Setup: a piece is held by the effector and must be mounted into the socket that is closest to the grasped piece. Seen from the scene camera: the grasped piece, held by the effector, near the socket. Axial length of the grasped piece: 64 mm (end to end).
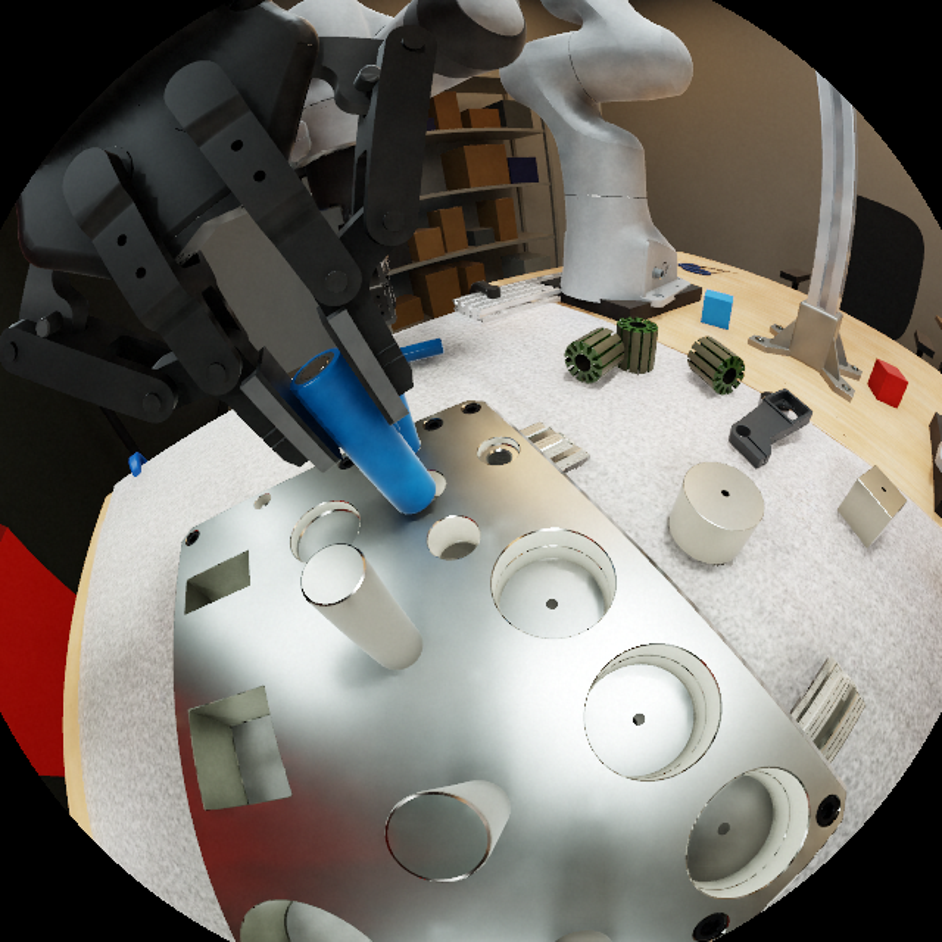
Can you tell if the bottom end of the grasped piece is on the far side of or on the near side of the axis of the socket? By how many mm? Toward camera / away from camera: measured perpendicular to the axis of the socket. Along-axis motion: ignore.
near side, 6.8 mm
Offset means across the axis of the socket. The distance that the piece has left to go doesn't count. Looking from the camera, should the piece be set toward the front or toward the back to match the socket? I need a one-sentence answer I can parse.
It should be set toward the back.
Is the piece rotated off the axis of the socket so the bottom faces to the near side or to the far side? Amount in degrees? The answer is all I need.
far side, 1.7 deg
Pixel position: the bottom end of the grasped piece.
(415, 494)
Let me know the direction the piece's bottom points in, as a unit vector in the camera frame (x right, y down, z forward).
[0.36, 0.60, 0.72]
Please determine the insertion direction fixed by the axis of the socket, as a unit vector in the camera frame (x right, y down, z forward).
[0.15, 0.72, 0.68]
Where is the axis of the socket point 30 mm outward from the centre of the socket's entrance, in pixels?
(402, 427)
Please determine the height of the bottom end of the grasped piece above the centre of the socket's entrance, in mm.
3.3 mm
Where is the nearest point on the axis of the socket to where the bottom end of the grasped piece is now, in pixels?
(420, 480)
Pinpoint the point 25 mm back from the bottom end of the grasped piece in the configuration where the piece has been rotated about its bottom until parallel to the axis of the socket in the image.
(397, 444)
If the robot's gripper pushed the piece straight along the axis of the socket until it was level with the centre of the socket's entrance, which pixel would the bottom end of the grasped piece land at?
(417, 500)
